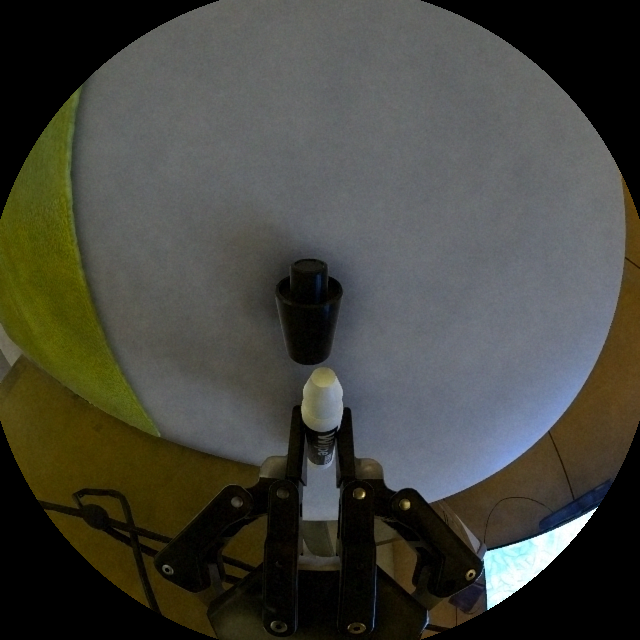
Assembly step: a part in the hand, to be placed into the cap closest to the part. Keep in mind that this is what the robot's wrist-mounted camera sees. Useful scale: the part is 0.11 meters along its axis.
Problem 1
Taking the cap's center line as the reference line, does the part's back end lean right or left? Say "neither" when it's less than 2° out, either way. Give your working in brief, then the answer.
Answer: Leading end at (323, 376)
50 mm back along its center line: (321, 430)
If it were straight, that would be at (319, 437)
The difference has a component of 1.8 px right
At about 2.0 px/mm, that's 1.8 / 2.0 = 0.9 mm
Its back end leans asin(0.9 / 50) = 1° that way, so its leading end points left
=> neither

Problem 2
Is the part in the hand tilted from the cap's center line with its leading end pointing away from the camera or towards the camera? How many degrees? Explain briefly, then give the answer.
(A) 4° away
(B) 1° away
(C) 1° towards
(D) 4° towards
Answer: Leading end at (323, 376)
50 mm back along its center line: (321, 430)
If it were straight, that would be at (319, 437)
The difference has a component of 6.4 px away from the camera
At about 1.75 px/mm, that's 6.4 / 1.75 = 3.7 mm
Its back end leans asin(3.7 / 50) = 4° that way, so its leading end points towards the camera
=> D

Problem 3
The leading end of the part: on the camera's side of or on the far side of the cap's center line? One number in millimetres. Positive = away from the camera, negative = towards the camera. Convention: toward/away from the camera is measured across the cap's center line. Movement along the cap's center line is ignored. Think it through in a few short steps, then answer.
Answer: Leading end at (323, 376), cap at (309, 348)
Gap along the axis ≈ 5.0 mm
Pushed straight in, it lands at (324, 366)
Its miss has a component of 18.2 px towards the camera
Scale that way ≈ 2.24 px/mm
Offset = 18.2 / 2.24 = 8.1 mm
=> -8.1
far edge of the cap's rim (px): (310, 333)
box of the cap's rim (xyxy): [287, 333, 330, 364]
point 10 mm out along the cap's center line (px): (309, 367)
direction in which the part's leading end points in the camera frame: [0.01, -0.75, -0.67]
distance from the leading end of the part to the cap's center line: 9.6 mm
